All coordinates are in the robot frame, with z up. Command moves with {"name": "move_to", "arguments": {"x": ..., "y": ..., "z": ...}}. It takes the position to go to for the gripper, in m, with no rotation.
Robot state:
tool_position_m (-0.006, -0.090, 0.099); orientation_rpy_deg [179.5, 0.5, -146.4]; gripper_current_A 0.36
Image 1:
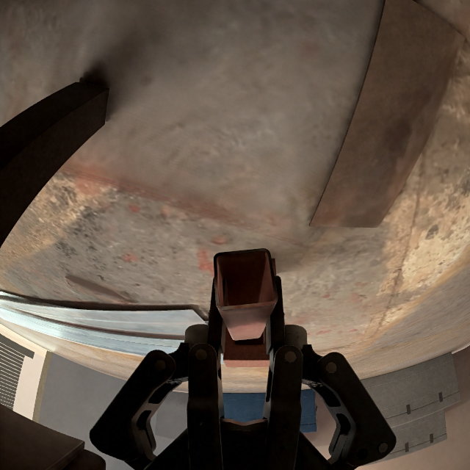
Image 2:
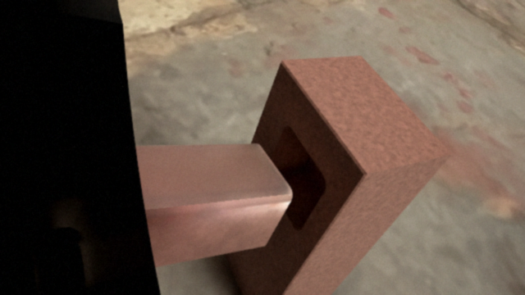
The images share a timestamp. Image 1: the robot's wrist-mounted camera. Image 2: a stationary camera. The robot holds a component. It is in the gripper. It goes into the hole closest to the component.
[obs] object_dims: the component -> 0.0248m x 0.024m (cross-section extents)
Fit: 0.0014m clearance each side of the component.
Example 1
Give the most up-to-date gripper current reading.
0.36 A
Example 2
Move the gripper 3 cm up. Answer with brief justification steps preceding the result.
Now at (-0.006, -0.090, 0.099)
Move by (0.000, 0.000, 0.030)
x: -0.006 + 0.000 = -0.006
y: -0.090 + 0.000 = -0.090
z: 0.099 + 0.030 = 0.129
So: {"name": "move_to", "arguments": {"x": -0.006, "y": -0.090, "z": 0.129}}
